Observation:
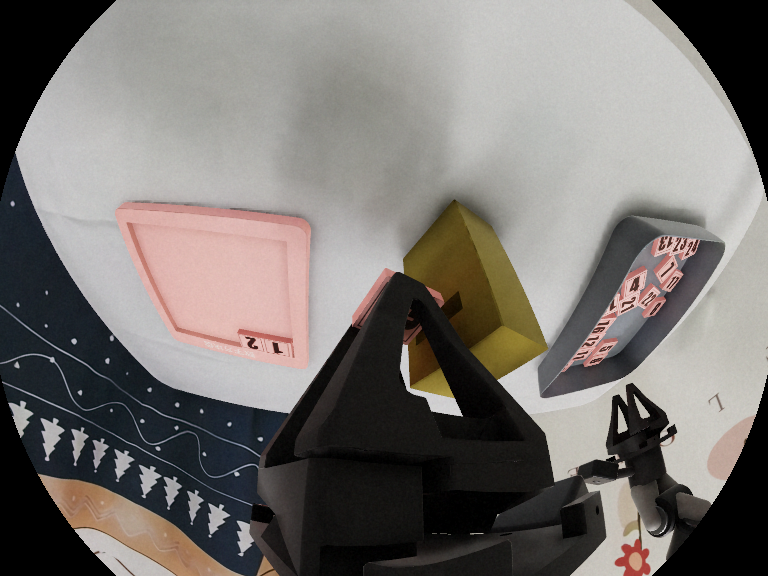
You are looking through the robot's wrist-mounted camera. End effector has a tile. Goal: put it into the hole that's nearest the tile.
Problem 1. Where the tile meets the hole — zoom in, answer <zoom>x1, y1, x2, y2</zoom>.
<zoom>320, 230, 500, 410</zoom>
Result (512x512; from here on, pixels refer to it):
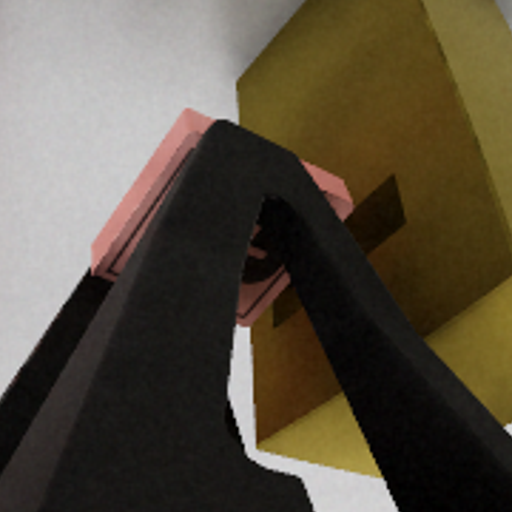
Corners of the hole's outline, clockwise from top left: (270,281), (394,172), (406,223), (273,330)
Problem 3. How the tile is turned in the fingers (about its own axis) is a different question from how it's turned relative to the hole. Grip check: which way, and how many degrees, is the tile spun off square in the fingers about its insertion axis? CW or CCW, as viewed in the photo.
CCW 11°
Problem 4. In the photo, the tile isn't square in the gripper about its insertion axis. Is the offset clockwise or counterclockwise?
Counterclockwise
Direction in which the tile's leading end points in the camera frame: [0.85, 0.36, 0.38]
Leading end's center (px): (295,257)
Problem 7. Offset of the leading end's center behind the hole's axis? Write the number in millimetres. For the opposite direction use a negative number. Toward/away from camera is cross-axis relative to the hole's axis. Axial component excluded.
-0.8
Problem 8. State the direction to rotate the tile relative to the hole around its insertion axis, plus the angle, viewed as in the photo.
clockwise, 11°
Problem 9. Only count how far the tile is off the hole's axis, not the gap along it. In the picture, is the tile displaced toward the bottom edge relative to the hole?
Yes
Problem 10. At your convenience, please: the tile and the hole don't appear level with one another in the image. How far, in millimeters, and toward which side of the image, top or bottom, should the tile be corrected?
Toward the top, 2.7 mm
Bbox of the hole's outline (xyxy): [270, 172, 406, 330]
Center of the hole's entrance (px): (331,255)
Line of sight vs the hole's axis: 56°
